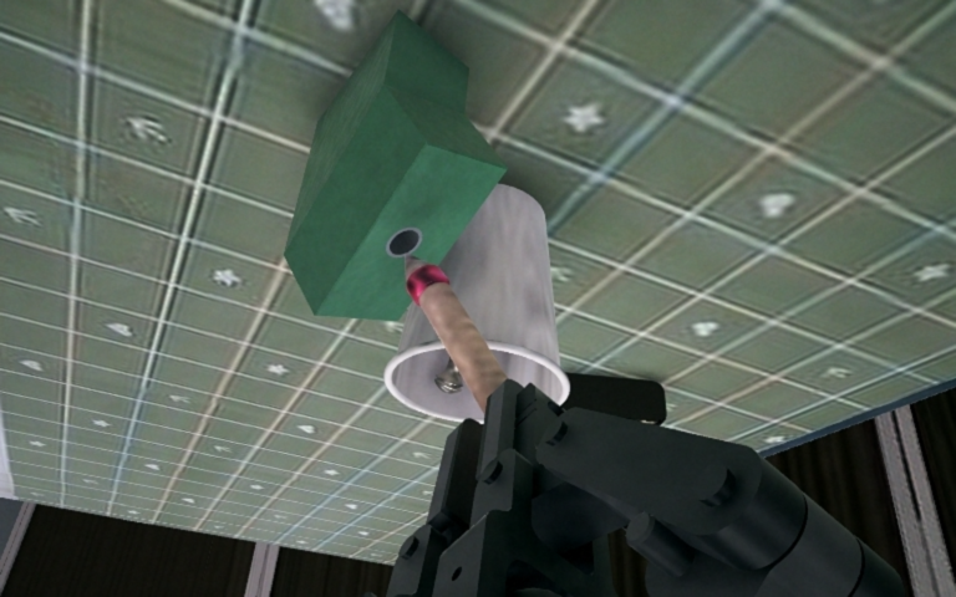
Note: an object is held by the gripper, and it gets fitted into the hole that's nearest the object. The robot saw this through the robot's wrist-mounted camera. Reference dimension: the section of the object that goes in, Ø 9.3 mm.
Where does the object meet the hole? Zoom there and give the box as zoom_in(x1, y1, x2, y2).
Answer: zoom_in(300, 190, 450, 340)
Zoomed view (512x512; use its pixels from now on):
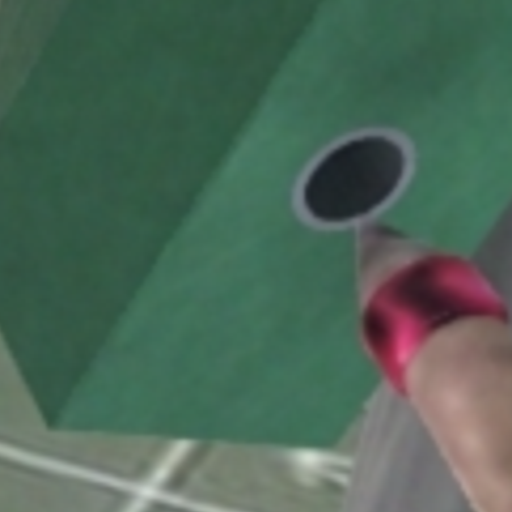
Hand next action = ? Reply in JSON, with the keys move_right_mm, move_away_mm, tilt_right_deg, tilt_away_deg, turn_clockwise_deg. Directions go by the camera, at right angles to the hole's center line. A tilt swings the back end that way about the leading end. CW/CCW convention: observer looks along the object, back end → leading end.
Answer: {"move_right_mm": 1.5, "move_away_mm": 3.7, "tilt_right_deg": 0, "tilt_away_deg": 0, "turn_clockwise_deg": 0}
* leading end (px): x=360, y=217
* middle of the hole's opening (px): x=354, y=179
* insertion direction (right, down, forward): [-0.48, -0.70, 0.53]
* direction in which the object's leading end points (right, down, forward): [-0.47, -0.70, 0.53]
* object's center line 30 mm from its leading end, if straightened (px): x=510, y=454
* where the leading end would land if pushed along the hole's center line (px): x=327, y=167
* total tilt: 0.5°
